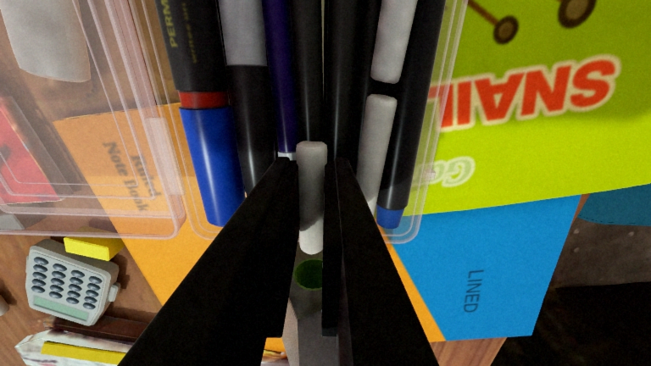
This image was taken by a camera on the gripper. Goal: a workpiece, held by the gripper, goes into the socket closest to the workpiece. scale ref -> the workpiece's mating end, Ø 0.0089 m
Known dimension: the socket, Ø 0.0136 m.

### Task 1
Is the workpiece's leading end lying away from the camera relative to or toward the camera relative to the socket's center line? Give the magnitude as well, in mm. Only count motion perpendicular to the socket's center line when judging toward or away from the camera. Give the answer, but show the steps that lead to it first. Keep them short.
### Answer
Leading end at (312, 248), socket at (313, 273)
Gap along the axis ≈ 11.1 mm
Pushed straight in, it lands at (312, 272)
Its miss has a component of 0.9 px away from the camera
Scale that way ≈ 2.1 px/mm
Offset = 0.9 / 2.1 = 0.4 mm
Answer: 0.4 mm away
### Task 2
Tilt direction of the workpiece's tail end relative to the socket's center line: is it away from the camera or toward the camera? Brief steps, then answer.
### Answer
Leading end at (312, 248)
30 mm back along its center line: (311, 164)
If it were straight, that would be at (311, 166)
The difference has a component of 2.4 px away from the camera
At about 1.23 px/mm, that's 2.4 / 1.23 = 2.0 mm
Its tail end leans asin(2.0 / 30) = 4° that way, so its leading end points toward the camera
Answer: away
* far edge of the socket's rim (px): (313, 259)
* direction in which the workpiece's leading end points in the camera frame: [-0.02, 0.93, 0.37]
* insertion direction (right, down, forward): [-0.02, 0.90, 0.43]
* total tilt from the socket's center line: 4°
